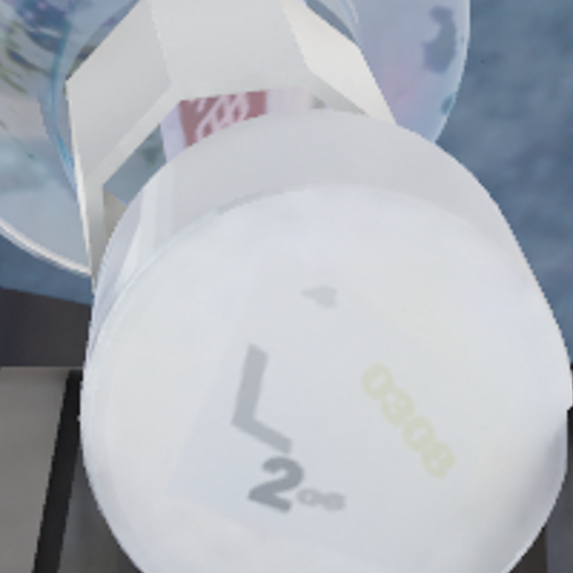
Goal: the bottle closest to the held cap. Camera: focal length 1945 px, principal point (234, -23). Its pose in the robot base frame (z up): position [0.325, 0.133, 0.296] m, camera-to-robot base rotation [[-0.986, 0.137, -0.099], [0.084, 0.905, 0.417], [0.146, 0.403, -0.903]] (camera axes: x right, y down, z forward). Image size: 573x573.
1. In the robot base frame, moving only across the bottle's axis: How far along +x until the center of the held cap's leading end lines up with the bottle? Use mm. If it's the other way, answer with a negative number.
3.0

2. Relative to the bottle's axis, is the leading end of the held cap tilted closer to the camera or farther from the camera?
Farther

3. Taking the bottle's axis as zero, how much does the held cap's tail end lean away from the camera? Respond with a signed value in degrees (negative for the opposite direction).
-14

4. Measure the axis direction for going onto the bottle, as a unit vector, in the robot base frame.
[0.00, 0.00, -1.00]

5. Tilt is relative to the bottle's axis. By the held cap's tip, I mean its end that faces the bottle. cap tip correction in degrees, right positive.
-3

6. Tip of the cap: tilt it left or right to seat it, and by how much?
Left by 3°

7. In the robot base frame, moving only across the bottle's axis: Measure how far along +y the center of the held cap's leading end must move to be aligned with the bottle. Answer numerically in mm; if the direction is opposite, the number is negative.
-3.8

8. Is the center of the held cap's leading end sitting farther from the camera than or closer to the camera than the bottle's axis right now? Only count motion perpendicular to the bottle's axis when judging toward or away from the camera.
Farther
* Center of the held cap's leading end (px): (310, 312)
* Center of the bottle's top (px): (251, 220)
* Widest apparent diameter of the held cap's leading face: 429 px
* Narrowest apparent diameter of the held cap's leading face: 403 px
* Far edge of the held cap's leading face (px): (366, 503)
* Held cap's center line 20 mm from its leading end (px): (328, 421)
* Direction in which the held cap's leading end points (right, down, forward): [-0.02, -0.19, 0.98]
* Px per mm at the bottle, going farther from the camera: 10.7
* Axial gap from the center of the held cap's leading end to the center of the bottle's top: 8.2 mm
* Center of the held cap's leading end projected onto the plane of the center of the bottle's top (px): (291, 255)
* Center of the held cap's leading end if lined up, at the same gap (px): (268, 276)
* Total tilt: 15°
